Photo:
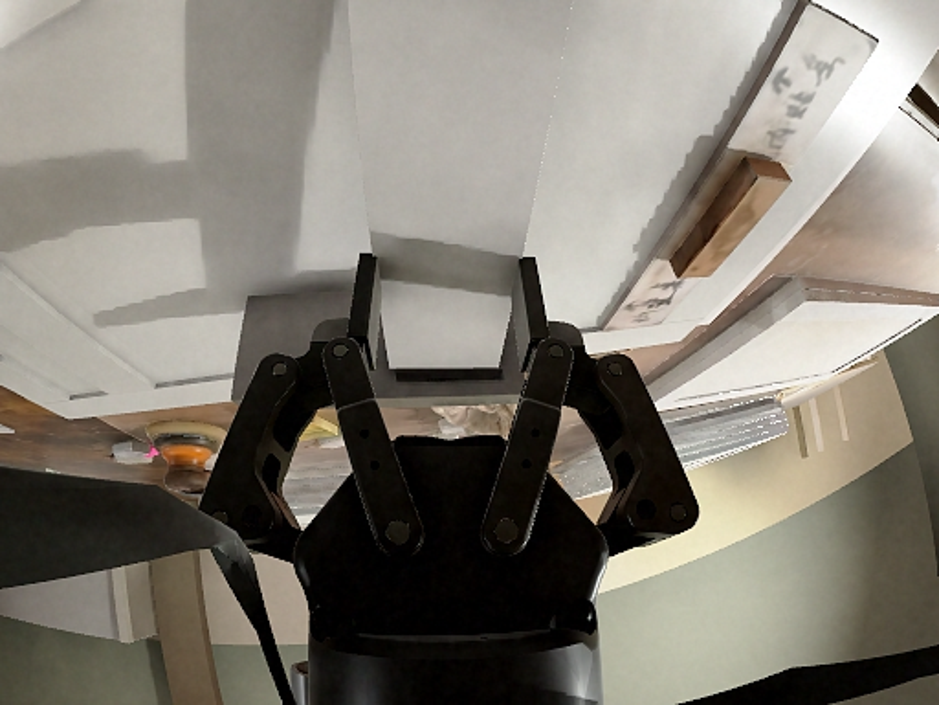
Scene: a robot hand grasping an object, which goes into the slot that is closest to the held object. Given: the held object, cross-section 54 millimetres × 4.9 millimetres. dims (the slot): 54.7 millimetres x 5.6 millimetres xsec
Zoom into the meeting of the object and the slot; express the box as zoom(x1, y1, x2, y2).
zoom(220, 0, 780, 560)
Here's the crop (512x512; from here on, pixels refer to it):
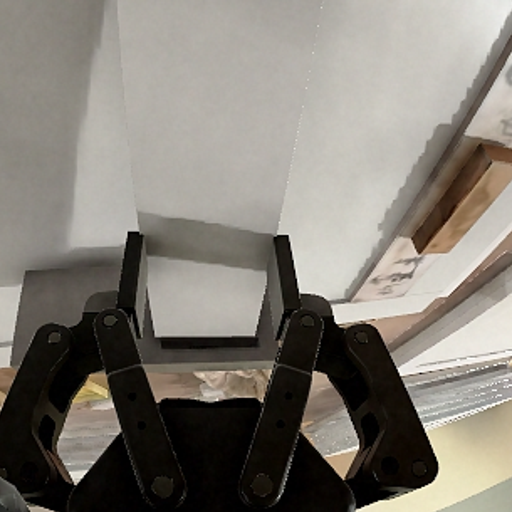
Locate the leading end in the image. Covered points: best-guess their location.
[204, 332]
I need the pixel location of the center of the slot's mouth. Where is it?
[209, 343]
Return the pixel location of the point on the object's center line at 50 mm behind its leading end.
[206, 272]
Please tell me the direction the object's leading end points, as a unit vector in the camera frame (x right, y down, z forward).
[-0.06, 0.55, 0.83]
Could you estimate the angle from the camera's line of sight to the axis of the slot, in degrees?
21 deg
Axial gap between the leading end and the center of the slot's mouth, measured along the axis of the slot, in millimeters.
Can't tell exactly from this far: probably 0 to 7 mm. A closer look would settle it.
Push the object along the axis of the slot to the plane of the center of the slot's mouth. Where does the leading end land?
[204, 335]
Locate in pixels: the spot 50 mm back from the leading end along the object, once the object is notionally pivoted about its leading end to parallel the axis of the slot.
[206, 288]
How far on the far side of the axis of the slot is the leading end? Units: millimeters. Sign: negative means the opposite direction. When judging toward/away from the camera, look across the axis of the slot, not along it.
4.6
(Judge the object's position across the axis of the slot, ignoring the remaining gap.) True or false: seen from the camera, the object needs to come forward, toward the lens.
True
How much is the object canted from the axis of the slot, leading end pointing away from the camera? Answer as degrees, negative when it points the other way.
-10
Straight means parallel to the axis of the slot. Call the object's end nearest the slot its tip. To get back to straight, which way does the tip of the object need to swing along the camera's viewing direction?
Away from the camera
